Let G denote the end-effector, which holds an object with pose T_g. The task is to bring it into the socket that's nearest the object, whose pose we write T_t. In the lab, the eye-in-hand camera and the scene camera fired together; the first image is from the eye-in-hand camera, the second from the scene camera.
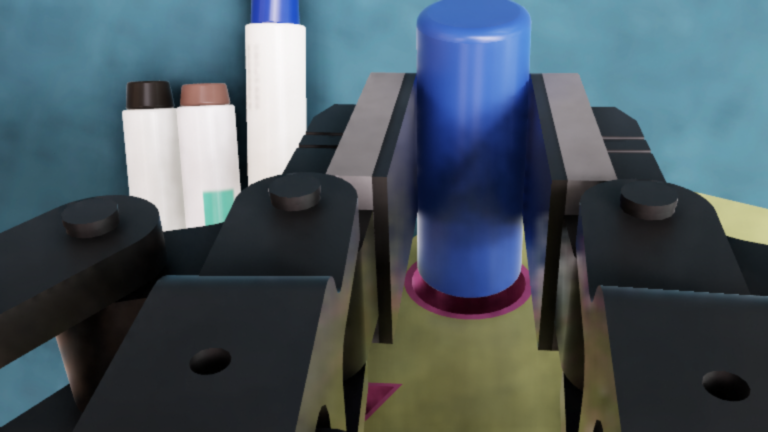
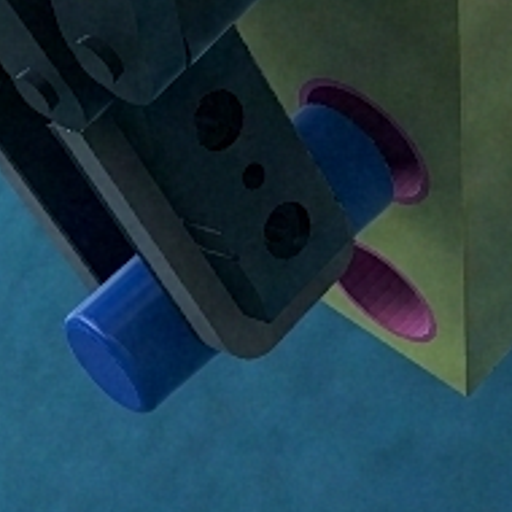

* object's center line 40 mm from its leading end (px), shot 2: [120, 354]
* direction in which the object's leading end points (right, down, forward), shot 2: [0.71, -0.62, 0.33]

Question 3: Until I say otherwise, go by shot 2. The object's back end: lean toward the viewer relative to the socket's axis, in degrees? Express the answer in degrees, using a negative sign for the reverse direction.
3

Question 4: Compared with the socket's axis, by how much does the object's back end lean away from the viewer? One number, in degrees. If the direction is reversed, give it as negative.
-3
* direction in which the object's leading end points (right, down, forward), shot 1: [0.05, 0.83, 0.56]
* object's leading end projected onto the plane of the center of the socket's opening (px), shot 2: [361, 140]
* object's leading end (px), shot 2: [345, 157]
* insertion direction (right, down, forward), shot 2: [0.67, -0.68, 0.29]

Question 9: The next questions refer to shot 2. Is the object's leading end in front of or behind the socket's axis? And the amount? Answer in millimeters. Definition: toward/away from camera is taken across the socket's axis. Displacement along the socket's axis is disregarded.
in front, 0.2 mm
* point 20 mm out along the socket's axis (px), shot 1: [470, 173]
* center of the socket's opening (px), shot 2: [363, 142]
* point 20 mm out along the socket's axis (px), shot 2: [261, 247]
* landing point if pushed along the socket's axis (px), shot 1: [468, 282]
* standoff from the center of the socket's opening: 3.3 mm

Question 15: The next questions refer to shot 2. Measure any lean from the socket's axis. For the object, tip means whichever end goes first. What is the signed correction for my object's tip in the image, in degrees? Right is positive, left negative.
-4°

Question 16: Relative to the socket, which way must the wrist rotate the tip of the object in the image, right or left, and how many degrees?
Left, 4 degrees
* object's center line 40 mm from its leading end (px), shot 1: [473, 31]
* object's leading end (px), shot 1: [468, 265]
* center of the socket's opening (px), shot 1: [468, 280]
